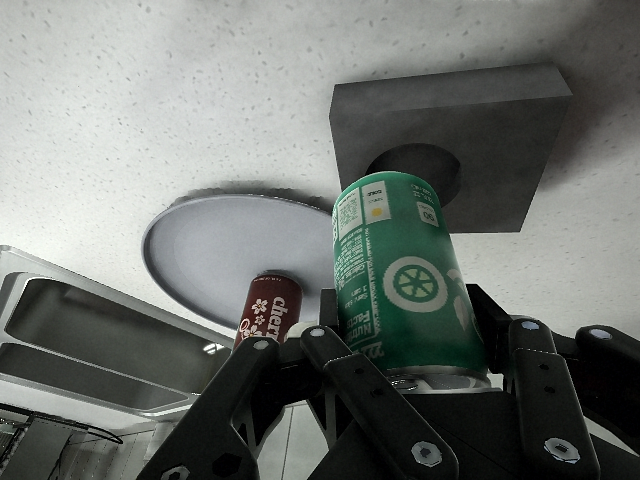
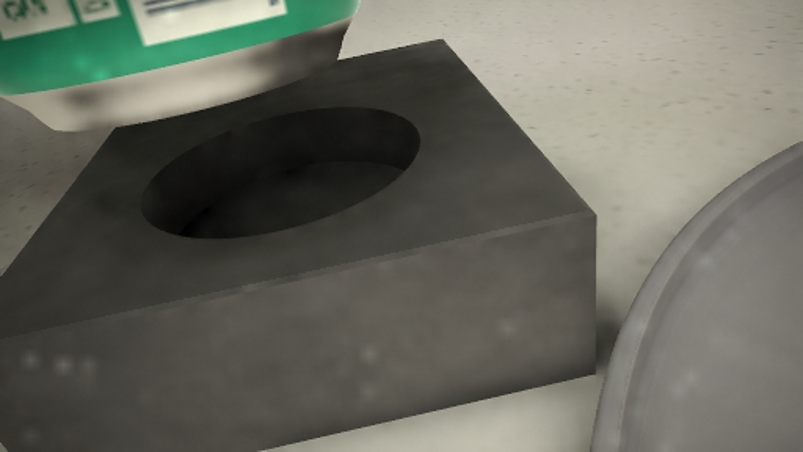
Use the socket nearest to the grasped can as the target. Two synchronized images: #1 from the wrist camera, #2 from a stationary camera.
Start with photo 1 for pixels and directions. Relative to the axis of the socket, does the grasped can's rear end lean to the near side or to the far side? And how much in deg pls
near side, 1°
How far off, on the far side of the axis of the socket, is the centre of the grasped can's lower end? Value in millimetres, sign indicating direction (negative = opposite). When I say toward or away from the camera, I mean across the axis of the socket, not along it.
-6.8
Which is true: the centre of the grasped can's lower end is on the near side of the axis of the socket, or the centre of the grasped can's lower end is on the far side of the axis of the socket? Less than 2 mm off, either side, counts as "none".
near side
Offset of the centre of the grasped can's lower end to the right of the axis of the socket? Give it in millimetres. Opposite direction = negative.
-16.8
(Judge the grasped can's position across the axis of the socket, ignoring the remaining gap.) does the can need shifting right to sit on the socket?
yes
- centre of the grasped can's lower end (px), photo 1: [382, 203]
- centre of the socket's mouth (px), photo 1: [412, 183]
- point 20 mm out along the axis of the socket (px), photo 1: [413, 207]
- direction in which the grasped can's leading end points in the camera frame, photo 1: [0.00, -0.76, 0.65]
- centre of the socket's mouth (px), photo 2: [282, 160]
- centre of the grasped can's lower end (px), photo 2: [202, 88]
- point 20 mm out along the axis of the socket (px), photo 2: [254, 66]
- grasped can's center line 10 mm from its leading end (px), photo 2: [181, 25]
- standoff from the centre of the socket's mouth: 22.5 mm
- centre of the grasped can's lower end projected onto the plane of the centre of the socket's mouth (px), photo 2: [243, 205]
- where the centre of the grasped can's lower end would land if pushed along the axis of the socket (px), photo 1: [383, 176]
